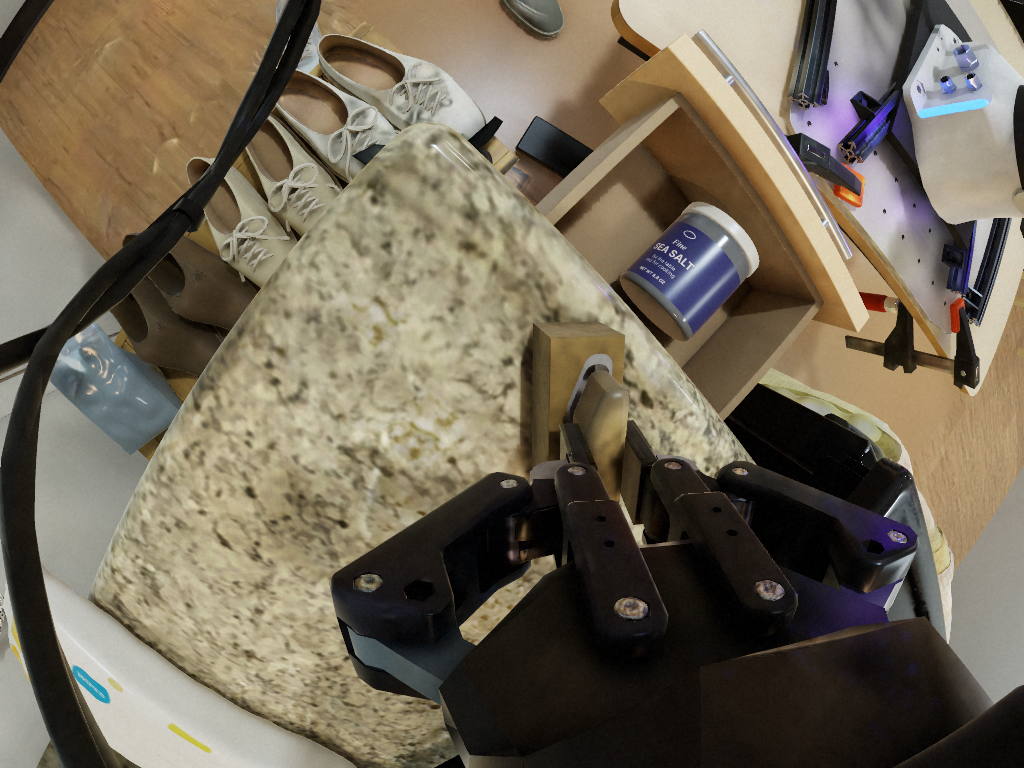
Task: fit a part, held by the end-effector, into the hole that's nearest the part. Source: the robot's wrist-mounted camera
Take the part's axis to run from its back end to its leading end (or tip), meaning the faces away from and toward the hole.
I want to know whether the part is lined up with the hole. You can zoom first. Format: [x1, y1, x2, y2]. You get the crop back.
[490, 330, 710, 550]
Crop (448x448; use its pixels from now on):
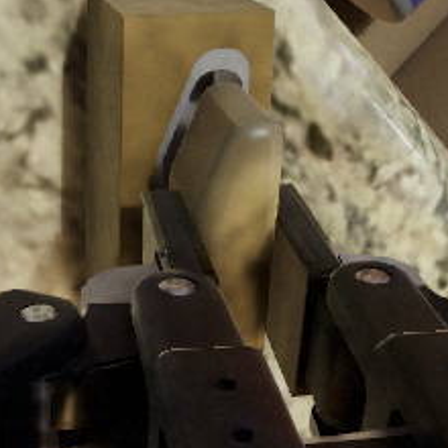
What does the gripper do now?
Swing the part's back end 7° right, pivoting on its leading end. Then guide it straight in.
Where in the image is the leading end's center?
(200, 221)
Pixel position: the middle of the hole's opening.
(196, 213)
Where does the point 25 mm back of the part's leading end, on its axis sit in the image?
(226, 279)
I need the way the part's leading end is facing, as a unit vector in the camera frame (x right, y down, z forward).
[-0.03, -0.28, 0.96]
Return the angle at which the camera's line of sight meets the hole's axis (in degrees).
29°
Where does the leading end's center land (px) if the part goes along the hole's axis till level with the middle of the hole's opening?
(195, 214)
